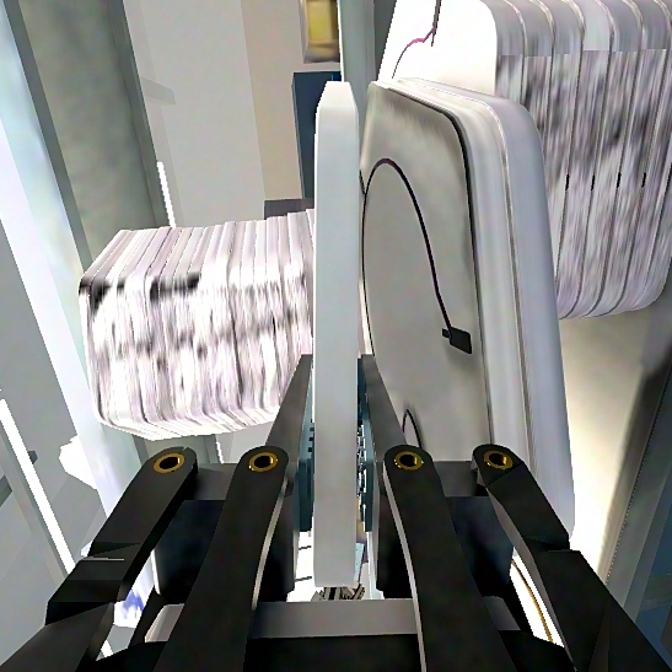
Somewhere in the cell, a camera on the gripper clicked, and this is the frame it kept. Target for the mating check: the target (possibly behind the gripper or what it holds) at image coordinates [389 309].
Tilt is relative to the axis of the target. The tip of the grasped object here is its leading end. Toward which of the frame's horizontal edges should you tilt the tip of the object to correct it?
Toward the top edge

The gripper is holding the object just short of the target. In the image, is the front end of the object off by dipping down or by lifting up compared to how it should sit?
down

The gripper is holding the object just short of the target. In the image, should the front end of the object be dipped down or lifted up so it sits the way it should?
up

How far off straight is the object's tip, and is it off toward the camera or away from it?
5°, toward the camera

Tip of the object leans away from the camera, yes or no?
No
